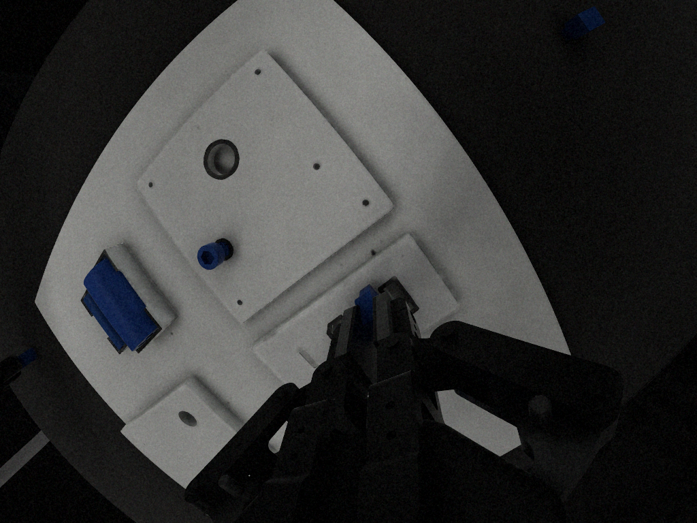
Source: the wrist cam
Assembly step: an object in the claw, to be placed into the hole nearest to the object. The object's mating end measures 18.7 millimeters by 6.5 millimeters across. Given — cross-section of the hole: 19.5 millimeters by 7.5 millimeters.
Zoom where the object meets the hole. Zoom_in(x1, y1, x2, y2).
zoom_in(320, 250, 430, 360)
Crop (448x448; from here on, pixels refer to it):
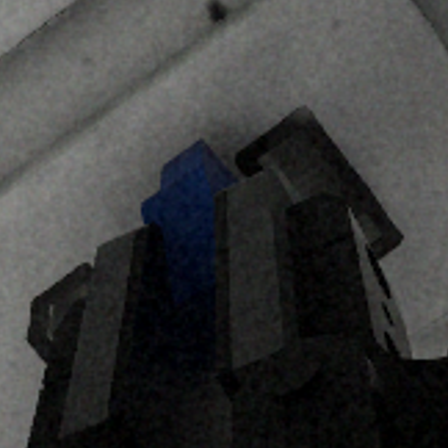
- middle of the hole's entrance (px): (321, 199)
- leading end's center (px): (226, 203)
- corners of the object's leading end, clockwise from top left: (161, 166), (201, 138), (289, 238), (249, 264)
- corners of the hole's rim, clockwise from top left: (254, 160), (301, 127), (385, 237), (339, 268)
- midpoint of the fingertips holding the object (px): (225, 301)
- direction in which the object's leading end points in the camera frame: [0.07, -0.38, 0.92]
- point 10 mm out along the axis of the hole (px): (328, 230)
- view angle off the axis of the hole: 23°
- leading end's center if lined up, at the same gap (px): (323, 208)
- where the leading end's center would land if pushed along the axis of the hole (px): (225, 194)

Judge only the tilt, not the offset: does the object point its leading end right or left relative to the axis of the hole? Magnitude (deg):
right, 1°

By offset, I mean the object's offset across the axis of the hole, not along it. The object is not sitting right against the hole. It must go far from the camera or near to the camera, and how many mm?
Far from the camera, by 2.7 mm.

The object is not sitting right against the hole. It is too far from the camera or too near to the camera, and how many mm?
Too near to the camera, by 2.7 mm.

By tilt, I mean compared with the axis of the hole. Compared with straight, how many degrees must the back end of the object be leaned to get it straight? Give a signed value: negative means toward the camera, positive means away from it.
-6°

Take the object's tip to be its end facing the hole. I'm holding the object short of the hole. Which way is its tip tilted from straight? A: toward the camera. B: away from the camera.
A
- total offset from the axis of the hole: 12.5 mm
